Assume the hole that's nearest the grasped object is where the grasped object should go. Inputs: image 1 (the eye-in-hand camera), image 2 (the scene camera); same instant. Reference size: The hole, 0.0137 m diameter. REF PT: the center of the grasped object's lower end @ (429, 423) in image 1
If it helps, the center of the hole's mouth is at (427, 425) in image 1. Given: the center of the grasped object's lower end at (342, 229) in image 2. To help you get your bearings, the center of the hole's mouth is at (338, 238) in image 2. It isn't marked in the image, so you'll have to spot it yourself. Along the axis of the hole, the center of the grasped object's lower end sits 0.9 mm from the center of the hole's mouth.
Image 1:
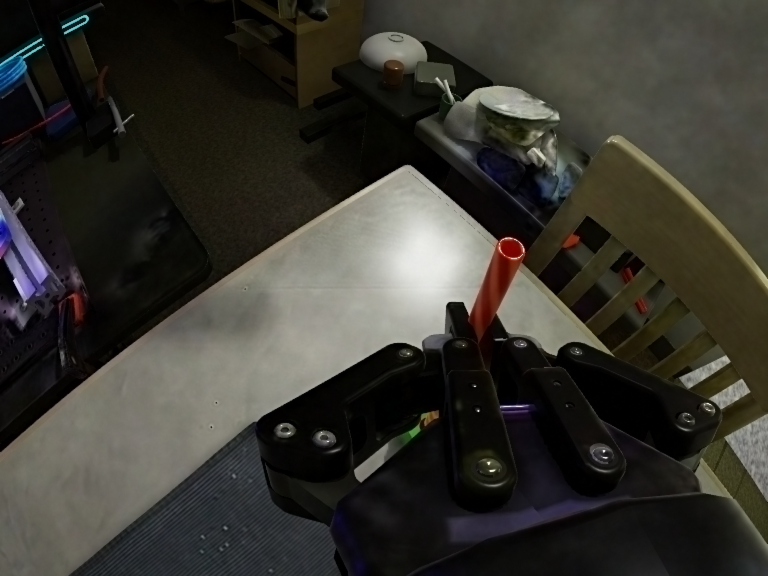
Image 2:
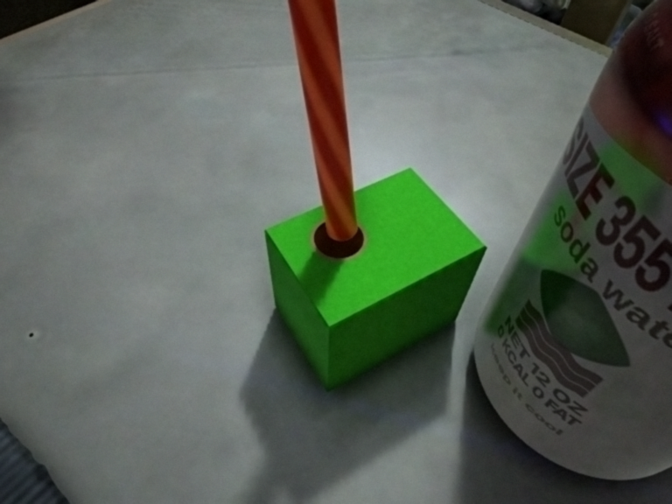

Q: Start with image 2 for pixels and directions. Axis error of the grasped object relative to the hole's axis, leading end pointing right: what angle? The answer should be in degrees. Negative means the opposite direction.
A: 7.1
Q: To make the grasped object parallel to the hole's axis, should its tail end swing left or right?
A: Right
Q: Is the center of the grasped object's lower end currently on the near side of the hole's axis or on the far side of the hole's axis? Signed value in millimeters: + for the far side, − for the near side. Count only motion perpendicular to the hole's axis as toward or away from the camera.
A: 2.2
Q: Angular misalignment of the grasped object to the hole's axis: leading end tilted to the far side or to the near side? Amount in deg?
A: 3.1 deg to the near side
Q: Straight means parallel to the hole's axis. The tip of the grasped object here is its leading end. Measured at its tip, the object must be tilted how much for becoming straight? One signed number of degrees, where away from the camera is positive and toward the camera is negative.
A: +3.1°
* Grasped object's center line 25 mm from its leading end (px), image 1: (432, 416)
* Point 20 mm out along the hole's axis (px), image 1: (433, 422)
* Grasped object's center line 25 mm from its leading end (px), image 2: (332, 159)
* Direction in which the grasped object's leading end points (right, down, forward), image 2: [0.10, 0.64, 0.76]
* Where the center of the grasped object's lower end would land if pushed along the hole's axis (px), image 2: (342, 232)
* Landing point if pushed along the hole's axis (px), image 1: (429, 423)
